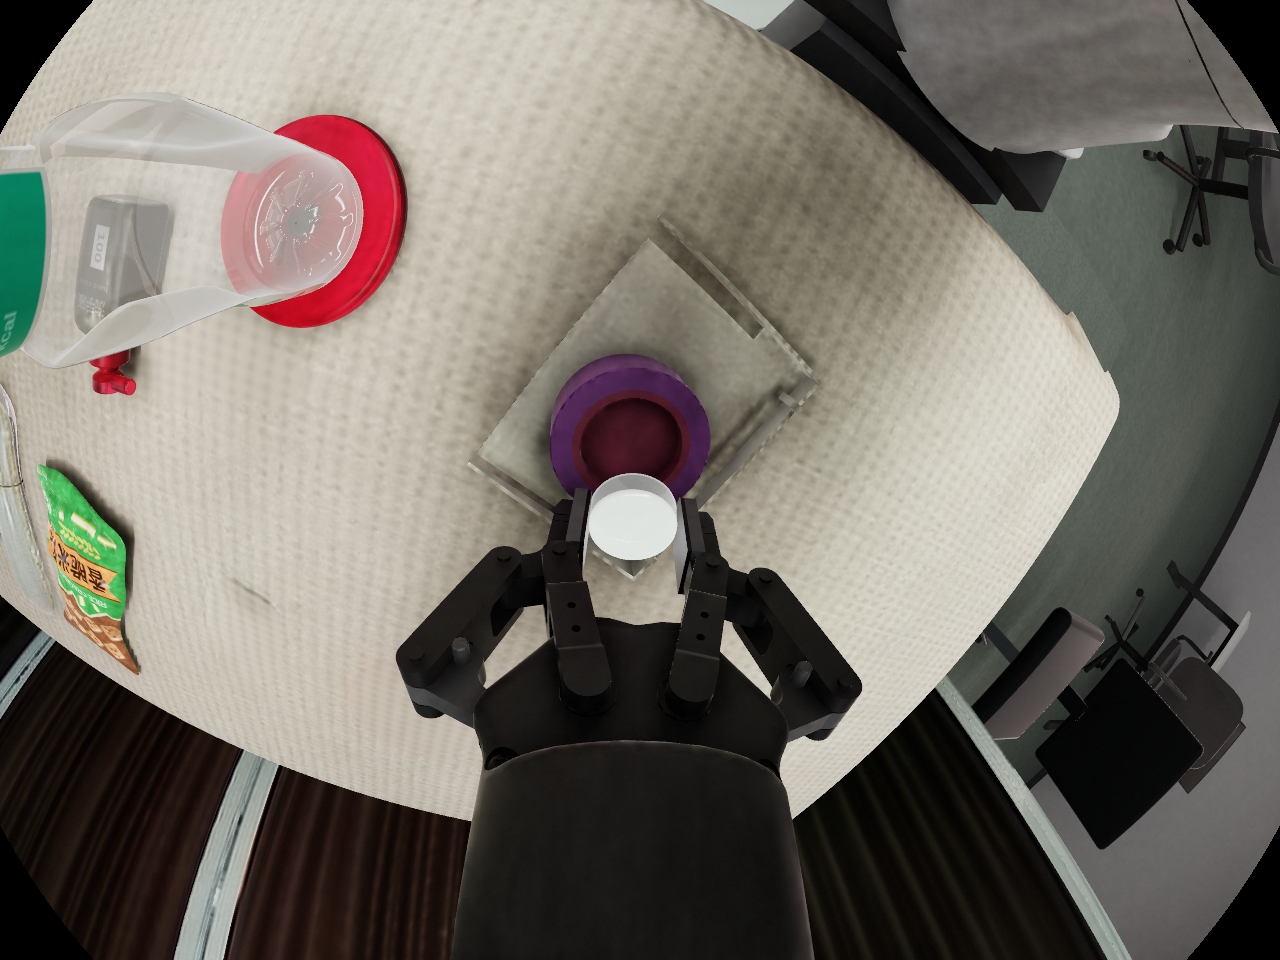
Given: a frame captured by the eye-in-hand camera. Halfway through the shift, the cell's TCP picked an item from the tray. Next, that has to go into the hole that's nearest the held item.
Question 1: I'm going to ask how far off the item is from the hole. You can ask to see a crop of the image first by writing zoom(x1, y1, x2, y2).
zoom(460, 360, 770, 670)
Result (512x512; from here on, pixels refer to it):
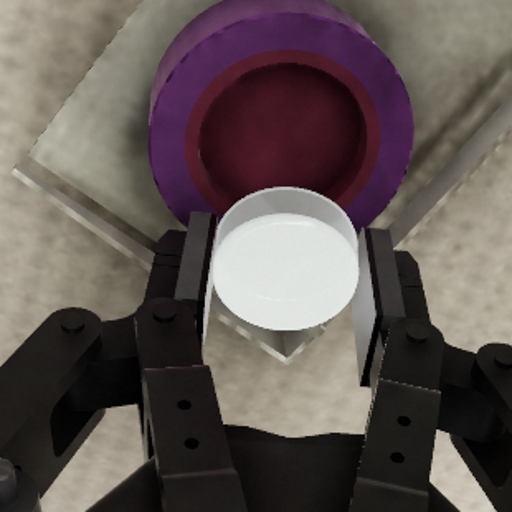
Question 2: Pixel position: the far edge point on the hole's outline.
(304, 216)
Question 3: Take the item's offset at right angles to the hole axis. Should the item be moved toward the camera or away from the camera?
toward the camera
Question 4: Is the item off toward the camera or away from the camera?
away from the camera
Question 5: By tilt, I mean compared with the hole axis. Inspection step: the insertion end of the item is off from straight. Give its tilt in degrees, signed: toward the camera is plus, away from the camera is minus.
4°
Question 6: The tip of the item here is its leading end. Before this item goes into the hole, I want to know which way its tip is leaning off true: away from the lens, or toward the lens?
Toward the lens
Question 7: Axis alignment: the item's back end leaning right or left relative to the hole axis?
left
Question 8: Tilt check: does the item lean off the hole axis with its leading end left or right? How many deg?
10 degrees right
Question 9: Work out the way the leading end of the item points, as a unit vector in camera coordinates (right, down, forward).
[0.00, -0.55, 0.84]
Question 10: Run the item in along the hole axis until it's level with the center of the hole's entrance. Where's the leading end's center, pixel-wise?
(283, 238)
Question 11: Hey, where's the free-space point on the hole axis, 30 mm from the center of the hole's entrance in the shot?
(301, 197)
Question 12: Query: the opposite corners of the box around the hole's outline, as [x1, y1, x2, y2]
[198, 63, 367, 220]
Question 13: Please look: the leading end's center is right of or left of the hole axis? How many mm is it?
6.8 mm left
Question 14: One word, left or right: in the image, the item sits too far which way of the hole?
left
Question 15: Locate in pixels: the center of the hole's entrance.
(283, 144)
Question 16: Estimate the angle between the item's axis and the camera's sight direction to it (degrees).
36
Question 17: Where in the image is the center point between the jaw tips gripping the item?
(286, 263)
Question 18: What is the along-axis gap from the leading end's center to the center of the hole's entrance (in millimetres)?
4.5
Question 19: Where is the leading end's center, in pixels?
(285, 247)
